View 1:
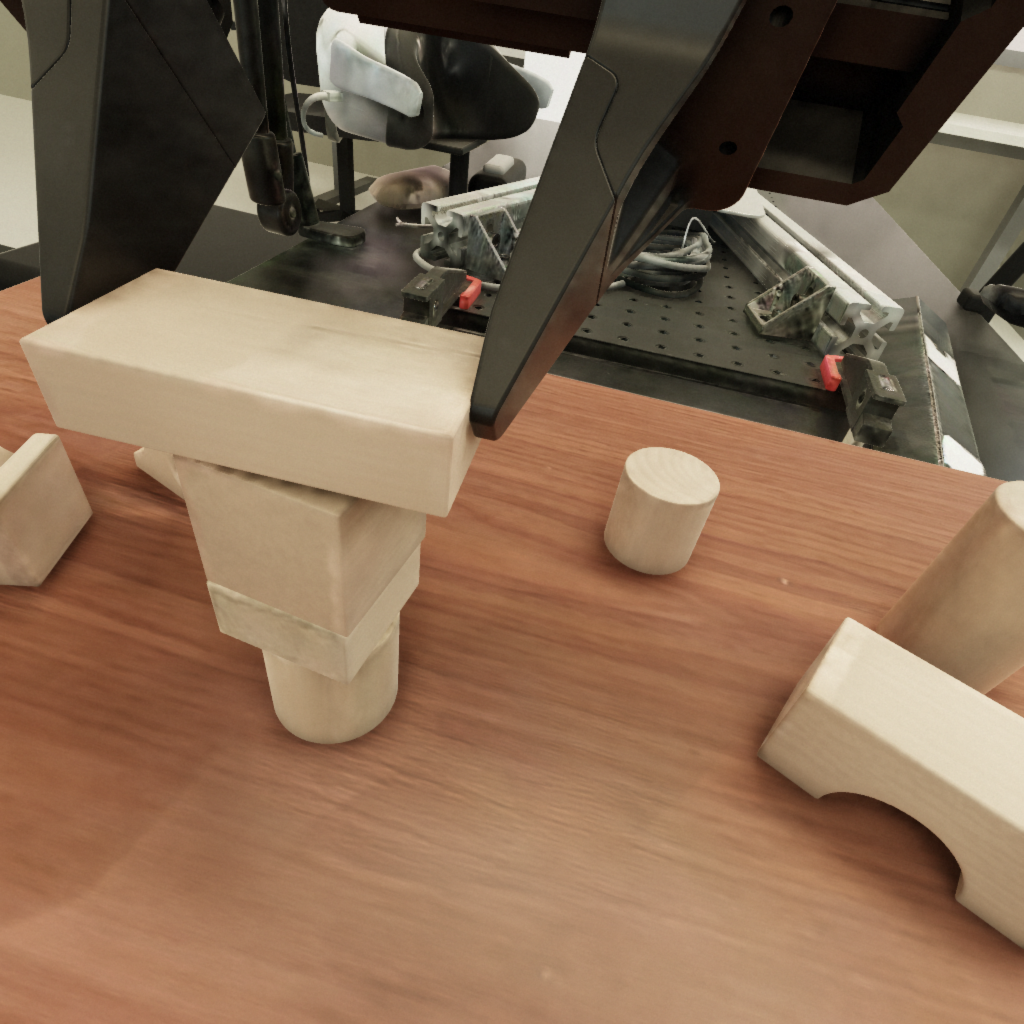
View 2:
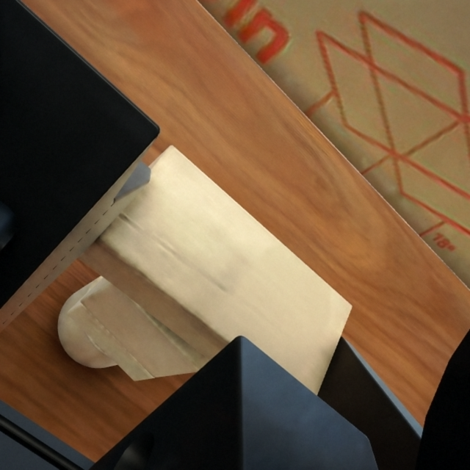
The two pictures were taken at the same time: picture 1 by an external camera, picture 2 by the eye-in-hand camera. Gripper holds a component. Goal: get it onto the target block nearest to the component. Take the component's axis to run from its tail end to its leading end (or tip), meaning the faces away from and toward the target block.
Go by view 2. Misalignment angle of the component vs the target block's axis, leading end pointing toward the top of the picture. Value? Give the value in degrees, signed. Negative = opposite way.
-0.7
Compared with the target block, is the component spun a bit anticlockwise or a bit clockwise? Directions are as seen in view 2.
anticlockwise
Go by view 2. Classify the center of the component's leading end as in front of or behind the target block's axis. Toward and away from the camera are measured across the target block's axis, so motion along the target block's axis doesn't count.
behind
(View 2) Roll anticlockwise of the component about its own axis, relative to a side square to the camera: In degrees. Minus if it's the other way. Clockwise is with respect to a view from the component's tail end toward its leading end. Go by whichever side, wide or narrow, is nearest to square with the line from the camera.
+32.9
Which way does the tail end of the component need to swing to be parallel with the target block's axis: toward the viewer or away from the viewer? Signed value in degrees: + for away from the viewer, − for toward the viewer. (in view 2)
-1.0
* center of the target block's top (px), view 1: (312, 435)
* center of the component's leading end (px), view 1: (293, 420)
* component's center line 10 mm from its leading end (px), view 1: (285, 365)
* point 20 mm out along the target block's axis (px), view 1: (300, 319)
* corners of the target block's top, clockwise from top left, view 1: (167, 454), (287, 373), (434, 419), (344, 516)
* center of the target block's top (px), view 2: (196, 285)
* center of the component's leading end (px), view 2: (210, 289)
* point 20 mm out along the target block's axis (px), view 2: (240, 266)
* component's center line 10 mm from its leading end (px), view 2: (232, 281)
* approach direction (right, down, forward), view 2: [-0.53, 0.27, 0.81]
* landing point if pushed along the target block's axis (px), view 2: (205, 291)
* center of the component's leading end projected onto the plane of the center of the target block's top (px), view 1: (294, 432)
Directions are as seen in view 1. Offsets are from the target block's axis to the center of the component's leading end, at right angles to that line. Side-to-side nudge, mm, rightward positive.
3 mm
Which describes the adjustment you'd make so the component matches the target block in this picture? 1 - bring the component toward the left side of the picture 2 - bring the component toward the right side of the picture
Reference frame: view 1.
2
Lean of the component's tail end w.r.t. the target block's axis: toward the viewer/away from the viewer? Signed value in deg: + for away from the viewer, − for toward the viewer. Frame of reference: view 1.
-1.1
